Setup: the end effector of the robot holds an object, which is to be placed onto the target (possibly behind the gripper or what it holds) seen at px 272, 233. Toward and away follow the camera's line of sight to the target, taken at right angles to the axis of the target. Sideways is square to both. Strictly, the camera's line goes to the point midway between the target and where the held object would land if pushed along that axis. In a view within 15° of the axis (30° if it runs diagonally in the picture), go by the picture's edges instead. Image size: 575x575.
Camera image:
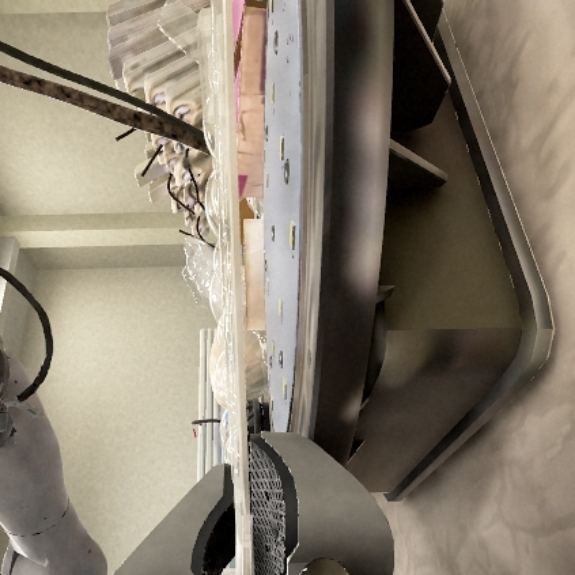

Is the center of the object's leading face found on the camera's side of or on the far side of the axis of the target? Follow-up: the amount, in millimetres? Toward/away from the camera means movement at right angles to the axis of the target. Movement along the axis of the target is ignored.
Unclear from this view: probably between 1.0 mm to the camera's side and 23.0 mm to the far side. A closer look or another angle would help.

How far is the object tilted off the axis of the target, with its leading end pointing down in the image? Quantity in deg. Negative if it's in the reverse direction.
-1

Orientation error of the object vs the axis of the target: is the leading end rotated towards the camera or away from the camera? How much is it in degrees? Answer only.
0 degrees
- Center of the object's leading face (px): [242, 287]
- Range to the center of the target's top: 18.3 cm

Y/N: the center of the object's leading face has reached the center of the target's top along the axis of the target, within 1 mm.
No
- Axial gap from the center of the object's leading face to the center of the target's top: 11.4 mm
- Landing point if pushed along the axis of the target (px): [270, 286]
